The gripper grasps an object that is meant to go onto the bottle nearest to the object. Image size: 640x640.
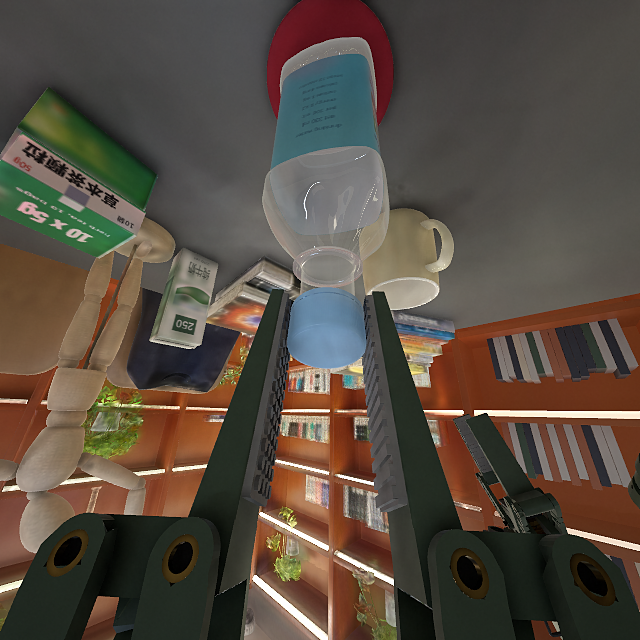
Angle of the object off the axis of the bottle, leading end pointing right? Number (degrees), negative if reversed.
0
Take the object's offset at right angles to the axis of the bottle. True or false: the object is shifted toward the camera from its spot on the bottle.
True
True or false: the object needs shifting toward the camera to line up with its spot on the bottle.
False
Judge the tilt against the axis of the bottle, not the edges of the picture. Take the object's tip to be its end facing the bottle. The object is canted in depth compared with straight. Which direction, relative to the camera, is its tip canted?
Away from the camera
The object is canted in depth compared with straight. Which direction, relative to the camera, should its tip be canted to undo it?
Toward the camera
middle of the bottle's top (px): (327, 271)
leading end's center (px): (327, 313)
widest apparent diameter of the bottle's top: 70 px
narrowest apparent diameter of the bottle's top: 40 px
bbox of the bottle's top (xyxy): [292, 248, 363, 288]
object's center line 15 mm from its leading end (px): (326, 341)
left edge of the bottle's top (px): (292, 270)
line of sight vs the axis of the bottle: 57°
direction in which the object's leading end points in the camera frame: [0.03, -0.76, 0.65]
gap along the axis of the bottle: 23 mm
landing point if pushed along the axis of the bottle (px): (327, 268)
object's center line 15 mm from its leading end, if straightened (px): (326, 347)
